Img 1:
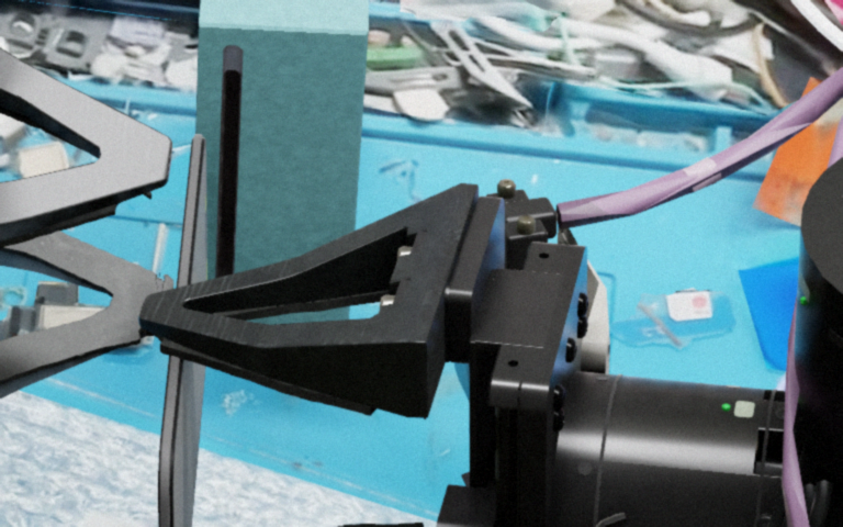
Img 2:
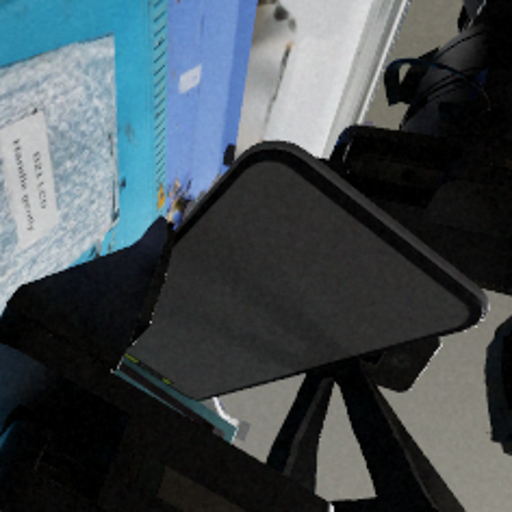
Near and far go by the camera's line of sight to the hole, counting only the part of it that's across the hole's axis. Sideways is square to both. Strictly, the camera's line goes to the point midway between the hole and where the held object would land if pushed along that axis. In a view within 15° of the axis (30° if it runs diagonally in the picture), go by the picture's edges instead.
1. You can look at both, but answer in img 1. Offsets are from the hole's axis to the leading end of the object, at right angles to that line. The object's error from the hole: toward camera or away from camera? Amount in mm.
Away from camera, 16 mm.
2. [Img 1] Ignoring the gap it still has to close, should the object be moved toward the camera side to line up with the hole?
Yes
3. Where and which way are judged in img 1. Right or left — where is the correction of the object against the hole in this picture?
Right
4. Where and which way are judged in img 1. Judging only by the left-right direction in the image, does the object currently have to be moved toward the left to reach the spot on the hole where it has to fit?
No
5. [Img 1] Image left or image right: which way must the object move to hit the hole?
Image right
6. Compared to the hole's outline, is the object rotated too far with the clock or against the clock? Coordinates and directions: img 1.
against
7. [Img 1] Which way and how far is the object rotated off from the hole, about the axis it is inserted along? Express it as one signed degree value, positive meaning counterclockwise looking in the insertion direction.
+2°
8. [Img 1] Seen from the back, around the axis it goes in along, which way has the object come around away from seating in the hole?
Counterclockwise
